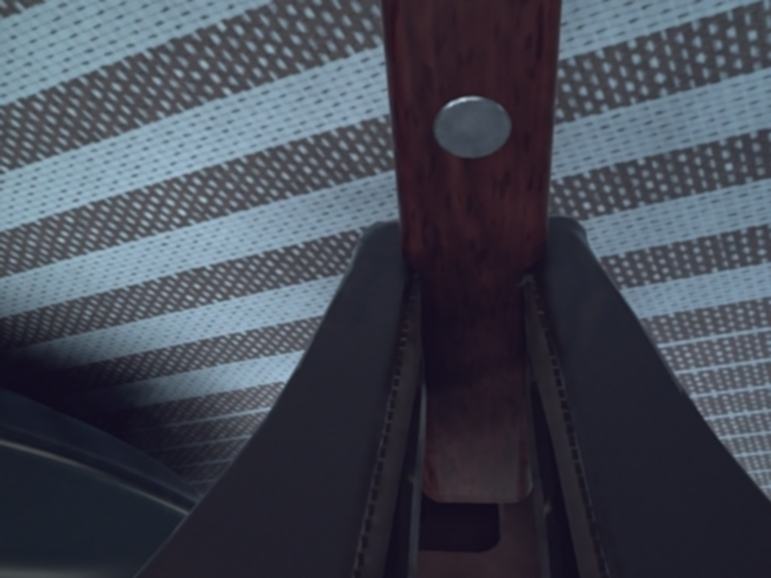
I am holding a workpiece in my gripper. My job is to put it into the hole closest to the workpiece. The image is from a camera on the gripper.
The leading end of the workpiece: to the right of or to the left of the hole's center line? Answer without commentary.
right
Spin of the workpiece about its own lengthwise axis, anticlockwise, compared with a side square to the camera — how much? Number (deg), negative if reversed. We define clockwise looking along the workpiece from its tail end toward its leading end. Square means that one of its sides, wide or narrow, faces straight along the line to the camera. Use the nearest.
0
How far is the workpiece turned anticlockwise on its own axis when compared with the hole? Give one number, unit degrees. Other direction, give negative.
+1
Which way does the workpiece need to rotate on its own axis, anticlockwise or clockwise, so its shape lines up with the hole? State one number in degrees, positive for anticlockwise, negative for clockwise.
-1
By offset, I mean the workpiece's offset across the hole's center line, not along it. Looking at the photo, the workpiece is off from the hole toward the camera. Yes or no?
Yes
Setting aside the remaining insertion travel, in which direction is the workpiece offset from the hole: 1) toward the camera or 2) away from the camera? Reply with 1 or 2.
1
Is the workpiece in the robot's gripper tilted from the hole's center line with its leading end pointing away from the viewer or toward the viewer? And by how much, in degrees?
8° toward
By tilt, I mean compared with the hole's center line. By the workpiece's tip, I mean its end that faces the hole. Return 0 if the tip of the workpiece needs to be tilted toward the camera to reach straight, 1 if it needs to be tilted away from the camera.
1
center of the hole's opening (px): x=433, y=493
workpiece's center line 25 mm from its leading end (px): x=474, y=363
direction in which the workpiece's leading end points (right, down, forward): [0.09, 0.65, 0.76]
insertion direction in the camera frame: [0.09, 0.54, 0.84]
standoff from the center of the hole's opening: 10 mm
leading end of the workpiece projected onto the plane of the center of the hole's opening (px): x=475, y=497
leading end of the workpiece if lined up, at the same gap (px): x=430, y=467
